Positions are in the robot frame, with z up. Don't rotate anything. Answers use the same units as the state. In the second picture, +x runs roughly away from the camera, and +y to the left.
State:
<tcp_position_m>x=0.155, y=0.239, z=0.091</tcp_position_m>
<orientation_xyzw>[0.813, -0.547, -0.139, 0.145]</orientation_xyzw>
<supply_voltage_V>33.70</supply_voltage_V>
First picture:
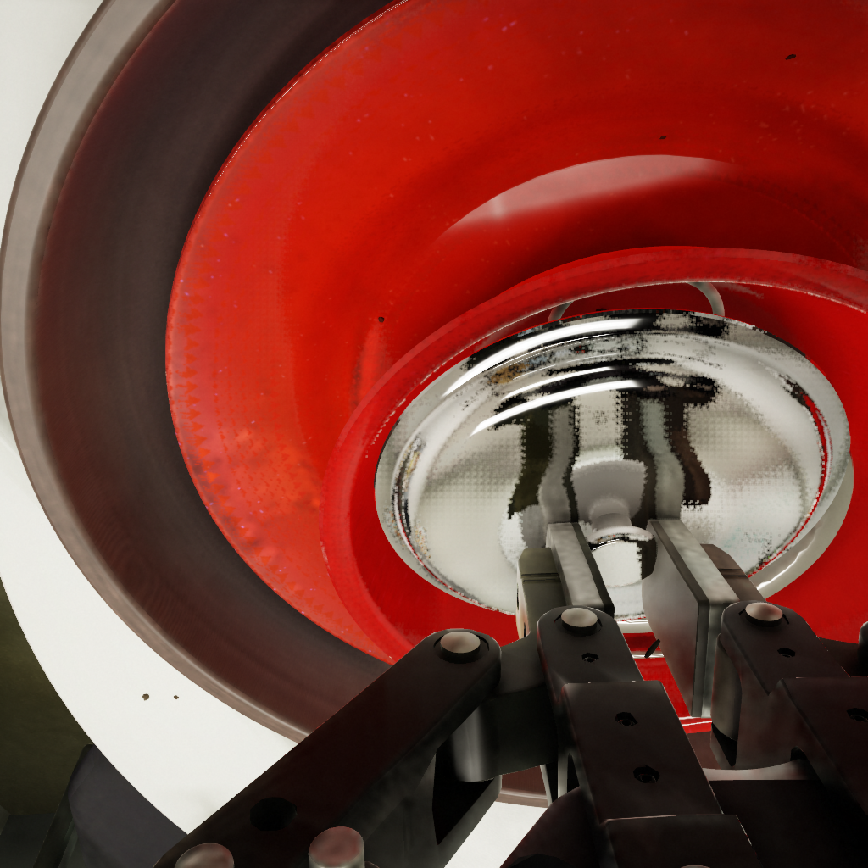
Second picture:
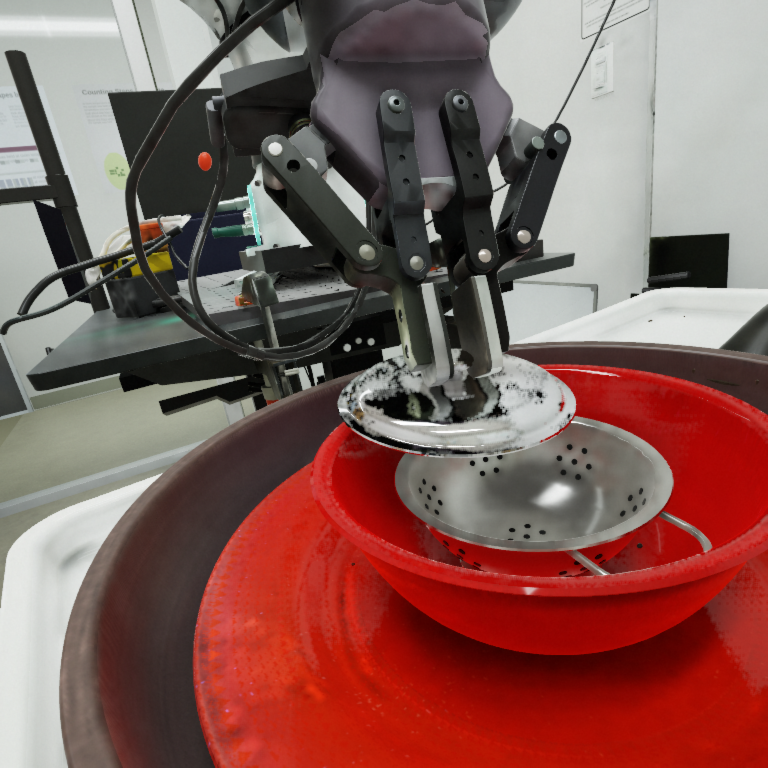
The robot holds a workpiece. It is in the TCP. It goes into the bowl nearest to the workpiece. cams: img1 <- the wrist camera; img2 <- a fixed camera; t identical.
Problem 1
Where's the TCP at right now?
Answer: x=0.155, y=0.239, z=0.091
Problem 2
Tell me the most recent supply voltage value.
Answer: 33.70 V
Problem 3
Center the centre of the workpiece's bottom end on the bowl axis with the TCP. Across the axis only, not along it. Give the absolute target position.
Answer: x=0.133, y=0.214, z=0.091
